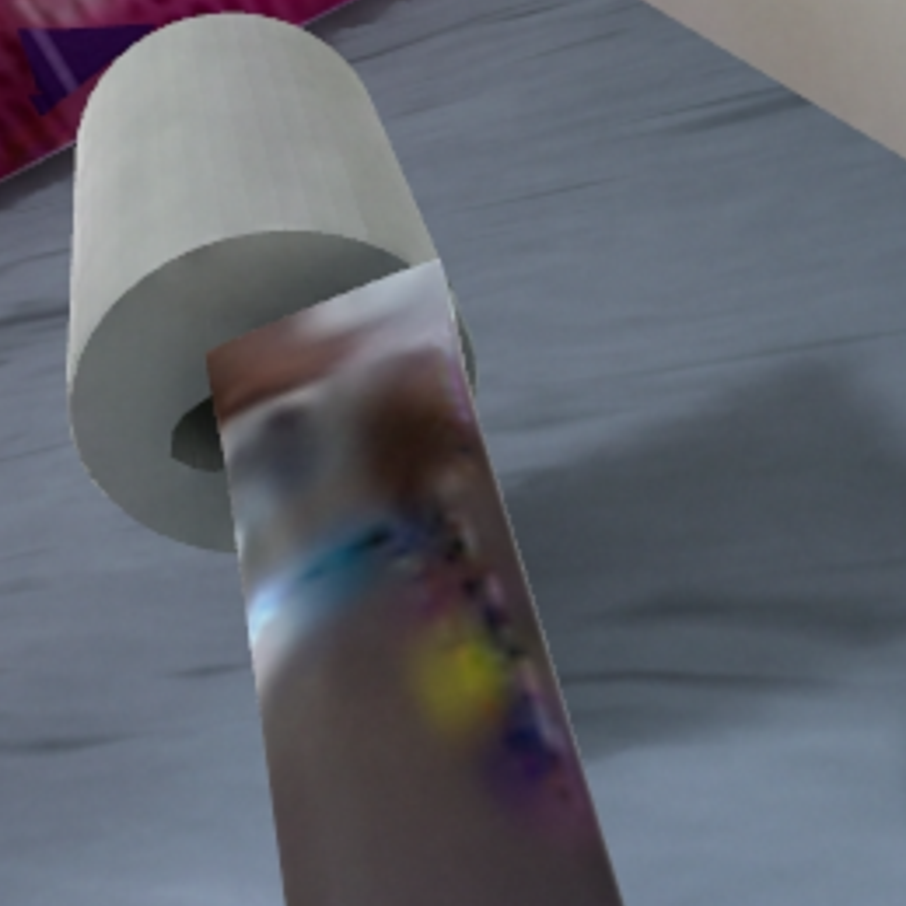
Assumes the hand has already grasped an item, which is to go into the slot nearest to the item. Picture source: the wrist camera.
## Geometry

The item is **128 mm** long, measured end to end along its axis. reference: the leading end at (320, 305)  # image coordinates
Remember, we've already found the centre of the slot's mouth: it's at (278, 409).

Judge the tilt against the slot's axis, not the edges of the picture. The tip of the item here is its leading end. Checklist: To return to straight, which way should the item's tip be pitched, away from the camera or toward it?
The tip should be pitched 14° away from the camera.
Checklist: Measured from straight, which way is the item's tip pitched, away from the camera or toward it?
The tip is pitched 14° toward the camera.
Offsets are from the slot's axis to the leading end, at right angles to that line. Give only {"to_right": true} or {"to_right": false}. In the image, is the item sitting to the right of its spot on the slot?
{"to_right": true}
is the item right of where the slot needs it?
yes
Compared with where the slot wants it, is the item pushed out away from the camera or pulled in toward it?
Pulled in
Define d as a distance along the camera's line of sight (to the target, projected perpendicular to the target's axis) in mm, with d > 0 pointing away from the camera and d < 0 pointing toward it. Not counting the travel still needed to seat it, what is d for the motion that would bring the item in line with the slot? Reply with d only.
12
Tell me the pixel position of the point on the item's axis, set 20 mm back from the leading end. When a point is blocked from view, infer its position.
(360, 495)
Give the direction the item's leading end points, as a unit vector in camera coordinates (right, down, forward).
[-0.17, -0.79, 0.59]
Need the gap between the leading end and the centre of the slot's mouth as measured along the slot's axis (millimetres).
3
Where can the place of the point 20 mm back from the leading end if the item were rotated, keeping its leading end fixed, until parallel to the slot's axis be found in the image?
(358, 452)
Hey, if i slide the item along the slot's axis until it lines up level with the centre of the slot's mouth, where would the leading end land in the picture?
(315, 288)
